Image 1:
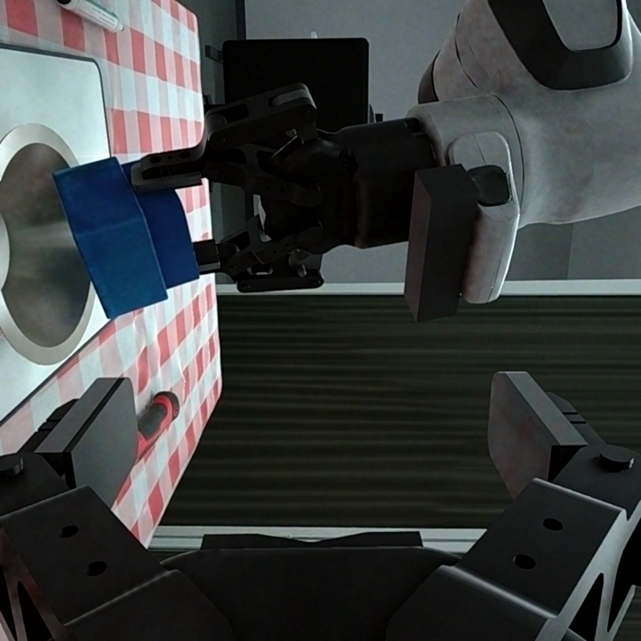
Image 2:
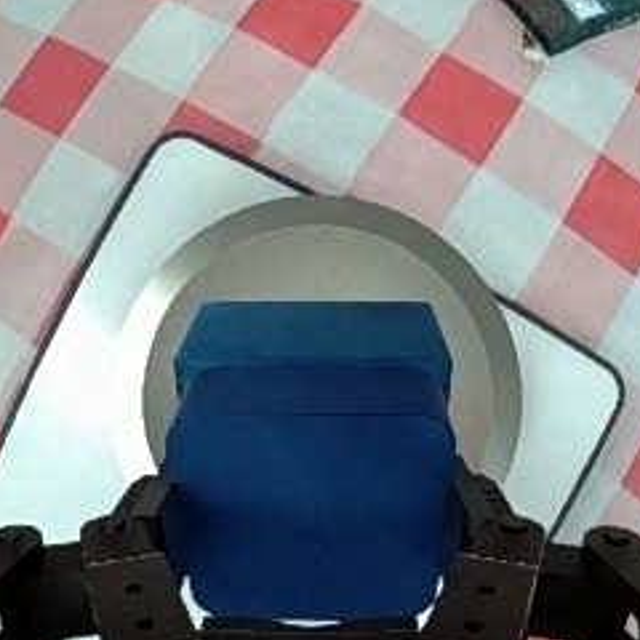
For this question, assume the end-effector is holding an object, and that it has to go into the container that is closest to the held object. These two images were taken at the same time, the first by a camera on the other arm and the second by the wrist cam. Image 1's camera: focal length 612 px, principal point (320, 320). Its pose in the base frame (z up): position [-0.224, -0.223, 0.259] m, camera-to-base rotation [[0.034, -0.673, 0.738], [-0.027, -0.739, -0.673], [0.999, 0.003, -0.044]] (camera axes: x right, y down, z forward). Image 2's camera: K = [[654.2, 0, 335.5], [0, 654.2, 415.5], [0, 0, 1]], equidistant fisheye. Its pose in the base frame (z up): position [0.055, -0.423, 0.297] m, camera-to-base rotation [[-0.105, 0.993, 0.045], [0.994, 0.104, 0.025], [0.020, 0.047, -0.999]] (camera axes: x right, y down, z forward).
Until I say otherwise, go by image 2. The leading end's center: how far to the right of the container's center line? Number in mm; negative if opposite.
0.2

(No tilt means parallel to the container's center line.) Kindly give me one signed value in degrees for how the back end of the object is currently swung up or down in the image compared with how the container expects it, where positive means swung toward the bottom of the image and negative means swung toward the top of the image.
+28°

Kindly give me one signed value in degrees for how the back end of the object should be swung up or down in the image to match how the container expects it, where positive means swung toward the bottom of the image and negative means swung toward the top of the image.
-28°

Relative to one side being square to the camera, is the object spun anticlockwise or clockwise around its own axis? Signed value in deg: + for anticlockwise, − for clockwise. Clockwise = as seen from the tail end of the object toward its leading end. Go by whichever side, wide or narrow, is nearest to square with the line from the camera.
2

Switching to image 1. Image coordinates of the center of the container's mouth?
(50, 247)

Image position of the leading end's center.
(79, 247)

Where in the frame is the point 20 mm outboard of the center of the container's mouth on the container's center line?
(84, 247)

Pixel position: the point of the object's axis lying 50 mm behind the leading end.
(164, 221)

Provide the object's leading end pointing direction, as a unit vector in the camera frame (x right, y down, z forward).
[-0.90, 0.34, -0.28]

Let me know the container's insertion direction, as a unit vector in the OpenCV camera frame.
[-1.00, 0.00, 0.04]

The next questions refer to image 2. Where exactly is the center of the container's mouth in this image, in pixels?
(316, 401)

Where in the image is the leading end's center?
(316, 401)

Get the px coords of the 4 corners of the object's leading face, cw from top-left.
(200, 300), (432, 300), (416, 487), (219, 487)

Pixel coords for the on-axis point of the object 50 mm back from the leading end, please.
(312, 507)

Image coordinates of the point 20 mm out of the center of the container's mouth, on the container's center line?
(315, 403)

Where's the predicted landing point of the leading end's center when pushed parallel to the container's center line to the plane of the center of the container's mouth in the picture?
(317, 399)

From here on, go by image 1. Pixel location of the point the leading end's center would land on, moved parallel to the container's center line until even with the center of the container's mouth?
(50, 247)

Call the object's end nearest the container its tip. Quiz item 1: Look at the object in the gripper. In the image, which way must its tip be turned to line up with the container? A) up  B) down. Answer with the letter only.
A
